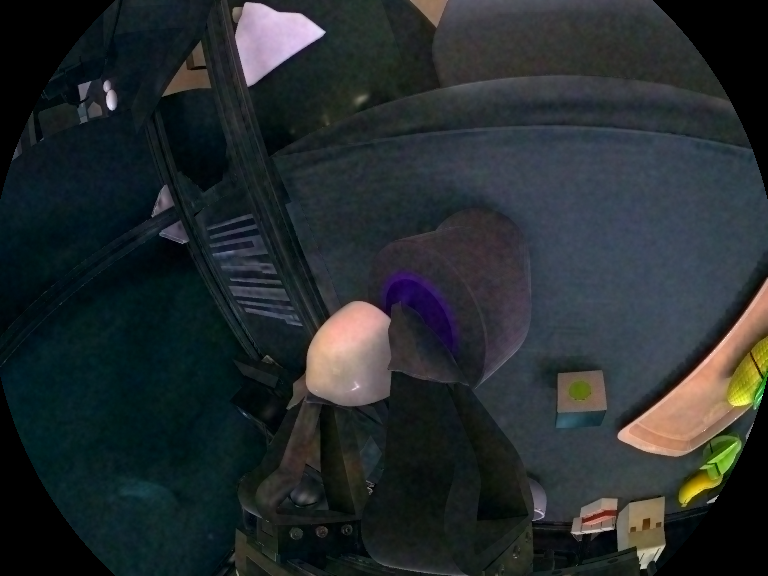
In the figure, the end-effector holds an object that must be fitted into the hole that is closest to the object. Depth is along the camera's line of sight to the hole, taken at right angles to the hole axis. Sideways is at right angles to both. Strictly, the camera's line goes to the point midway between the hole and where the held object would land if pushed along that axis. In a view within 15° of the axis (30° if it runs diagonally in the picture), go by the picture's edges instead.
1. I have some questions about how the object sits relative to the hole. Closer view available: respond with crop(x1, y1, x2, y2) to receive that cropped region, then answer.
crop(250, 160, 520, 430)
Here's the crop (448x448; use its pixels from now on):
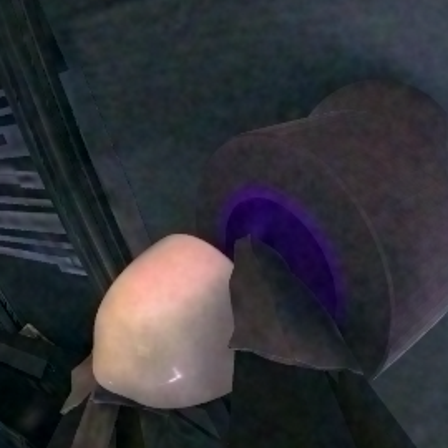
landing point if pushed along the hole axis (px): [265, 279]
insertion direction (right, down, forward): [0.80, -0.30, 0.53]

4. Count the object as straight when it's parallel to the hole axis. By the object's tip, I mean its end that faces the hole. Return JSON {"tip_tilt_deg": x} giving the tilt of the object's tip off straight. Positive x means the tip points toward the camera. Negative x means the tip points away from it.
{"tip_tilt_deg": -7}

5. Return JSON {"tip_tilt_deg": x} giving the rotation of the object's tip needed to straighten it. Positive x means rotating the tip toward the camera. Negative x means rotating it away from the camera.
{"tip_tilt_deg": 7}
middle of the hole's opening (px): [274, 274]

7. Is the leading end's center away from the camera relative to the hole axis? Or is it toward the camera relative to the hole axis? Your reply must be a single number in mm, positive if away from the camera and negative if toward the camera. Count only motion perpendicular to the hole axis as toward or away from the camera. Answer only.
+5

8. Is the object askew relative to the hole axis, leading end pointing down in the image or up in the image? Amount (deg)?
up, 6°

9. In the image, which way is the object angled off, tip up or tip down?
Tip up
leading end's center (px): [207, 308]
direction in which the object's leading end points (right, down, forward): [0.69, -0.34, 0.64]
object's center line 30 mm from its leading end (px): [104, 373]
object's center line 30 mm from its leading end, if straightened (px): [93, 361]
